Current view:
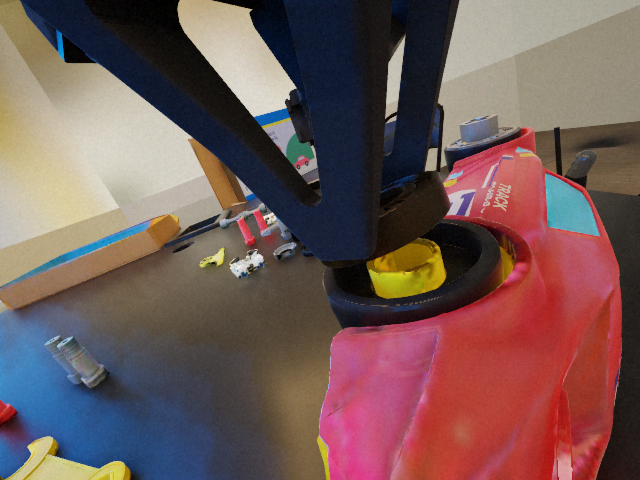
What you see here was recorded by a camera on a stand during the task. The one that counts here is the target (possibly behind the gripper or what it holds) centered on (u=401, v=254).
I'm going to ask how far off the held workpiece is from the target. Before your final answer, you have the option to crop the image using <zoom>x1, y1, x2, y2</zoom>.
<zoom>320, 80, 560, 320</zoom>
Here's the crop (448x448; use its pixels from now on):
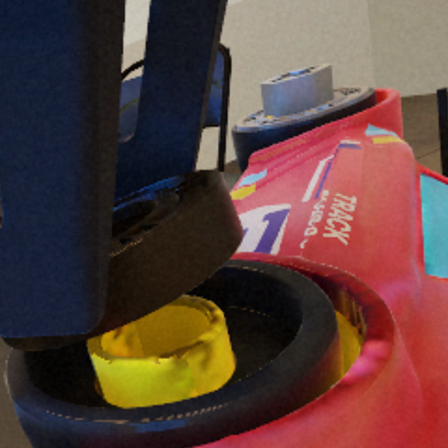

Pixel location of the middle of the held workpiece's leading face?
[114, 281]

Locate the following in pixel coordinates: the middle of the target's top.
[151, 325]

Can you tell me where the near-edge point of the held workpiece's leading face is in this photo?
[121, 328]

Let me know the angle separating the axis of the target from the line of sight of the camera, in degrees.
62 degrees

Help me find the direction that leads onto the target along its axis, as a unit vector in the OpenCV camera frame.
[0.34, 0.88, 0.34]

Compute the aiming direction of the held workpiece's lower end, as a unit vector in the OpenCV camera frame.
[0.48, 0.85, 0.20]

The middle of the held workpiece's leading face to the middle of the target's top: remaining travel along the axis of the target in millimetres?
6.8 mm

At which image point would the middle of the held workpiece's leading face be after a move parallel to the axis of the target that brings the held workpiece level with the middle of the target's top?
[125, 319]

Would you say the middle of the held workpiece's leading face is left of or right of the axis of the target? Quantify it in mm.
left, 3.5 mm

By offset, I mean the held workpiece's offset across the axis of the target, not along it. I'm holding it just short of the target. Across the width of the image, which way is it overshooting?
To the left.

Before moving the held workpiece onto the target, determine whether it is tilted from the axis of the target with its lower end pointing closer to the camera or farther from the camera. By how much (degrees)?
closer, 6 degrees

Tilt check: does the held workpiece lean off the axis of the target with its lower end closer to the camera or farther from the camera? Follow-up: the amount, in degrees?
closer, 6 degrees

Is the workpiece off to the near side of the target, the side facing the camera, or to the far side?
far
